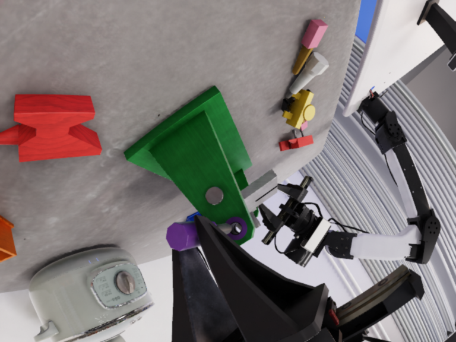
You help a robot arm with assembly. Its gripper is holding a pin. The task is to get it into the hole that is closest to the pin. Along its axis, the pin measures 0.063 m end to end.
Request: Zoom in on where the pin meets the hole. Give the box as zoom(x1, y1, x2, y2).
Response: zoom(180, 180, 280, 280)
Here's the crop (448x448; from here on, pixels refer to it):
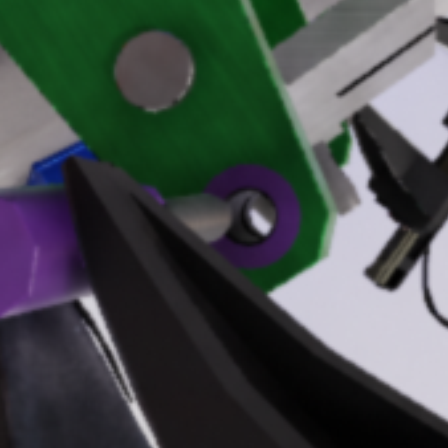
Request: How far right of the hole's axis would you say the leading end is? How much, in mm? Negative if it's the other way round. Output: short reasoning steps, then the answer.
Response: Leading end at (216, 215), hole at (248, 216)
Gap along the axis ≈ 4.3 mm
Pushed straight in, it lands at (222, 215)
Its miss has a component of 25.8 px left
Scale that way ≈ 5.74 px/mm
Offset = 25.8 / 5.74 = 4.5 mm
Final answer: -4.5
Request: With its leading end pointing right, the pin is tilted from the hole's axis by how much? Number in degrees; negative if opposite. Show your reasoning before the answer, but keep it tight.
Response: Leading end at (216, 215)
50 mm back along its center line: (48, 244)
If it were straight, that would be at (122, 220)
The difference has a component of 77.7 px left
At about 7.66 px/mm, that's 77.7 / 7.66 = 10.1 mm
Its rear end leans asin(10.1 / 50) = 12° that way, so its leading end points right
Final answer: 12
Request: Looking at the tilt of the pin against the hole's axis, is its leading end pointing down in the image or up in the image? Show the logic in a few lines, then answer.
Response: Leading end at (216, 215)
50 mm back along its center line: (48, 244)
If it were straight, that would be at (122, 220)
The difference has a component of 26.6 px down in the image
At about 8.09 px/mm, that's 26.6 / 8.09 = 3.3 mm
Its rear end leans asin(3.3 / 50) = 4° that way, so its leading end points up in the image
Final answer: up
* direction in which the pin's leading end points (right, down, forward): [0.42, 0.15, 0.90]
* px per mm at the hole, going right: 5.8
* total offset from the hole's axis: 4.5 mm
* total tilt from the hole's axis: 12°
